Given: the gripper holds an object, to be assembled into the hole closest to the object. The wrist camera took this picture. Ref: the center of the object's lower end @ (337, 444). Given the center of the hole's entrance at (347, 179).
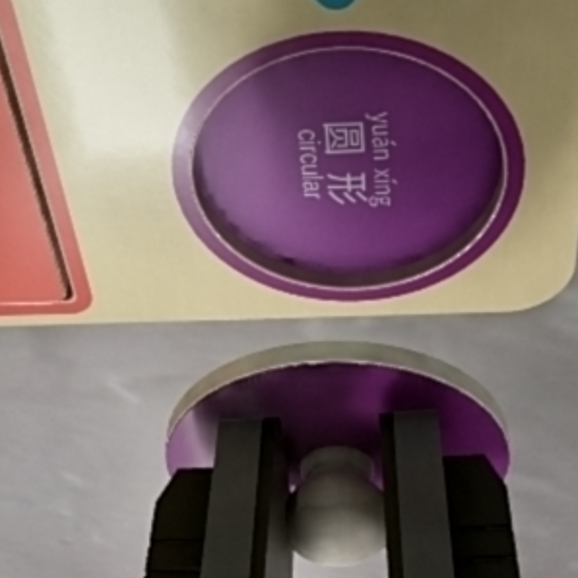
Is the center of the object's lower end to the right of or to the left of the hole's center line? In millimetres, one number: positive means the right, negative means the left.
-0.9
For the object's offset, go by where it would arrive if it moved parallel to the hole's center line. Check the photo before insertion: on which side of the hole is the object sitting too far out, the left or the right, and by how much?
The left, 0.9 mm
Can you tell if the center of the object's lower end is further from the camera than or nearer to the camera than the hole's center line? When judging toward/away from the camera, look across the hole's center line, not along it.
further
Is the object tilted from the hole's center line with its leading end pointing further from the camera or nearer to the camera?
nearer
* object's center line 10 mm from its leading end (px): (337, 514)
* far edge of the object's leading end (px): (336, 530)
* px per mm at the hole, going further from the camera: 5.5
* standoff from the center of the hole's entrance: 38.9 mm
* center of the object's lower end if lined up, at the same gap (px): (345, 393)
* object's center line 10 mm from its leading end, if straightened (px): (336, 510)
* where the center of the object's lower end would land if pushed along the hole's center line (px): (340, 231)
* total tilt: 4°
